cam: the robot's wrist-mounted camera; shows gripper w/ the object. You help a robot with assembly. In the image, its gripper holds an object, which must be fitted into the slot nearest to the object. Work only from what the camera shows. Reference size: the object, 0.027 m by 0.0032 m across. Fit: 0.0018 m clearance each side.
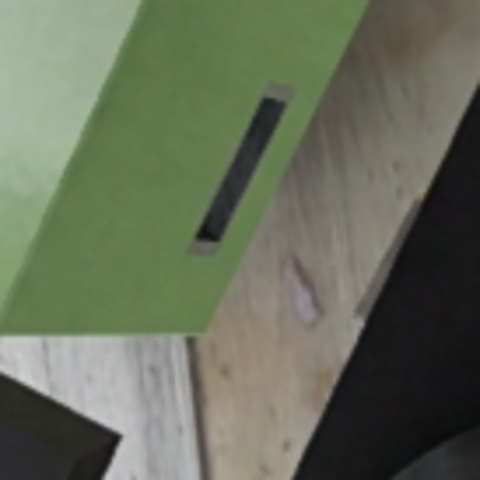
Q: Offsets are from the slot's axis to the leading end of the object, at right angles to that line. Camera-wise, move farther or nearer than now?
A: Nearer
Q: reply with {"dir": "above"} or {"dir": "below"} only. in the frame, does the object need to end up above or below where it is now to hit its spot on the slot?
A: {"dir": "below"}
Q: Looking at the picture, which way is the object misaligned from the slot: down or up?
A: Up
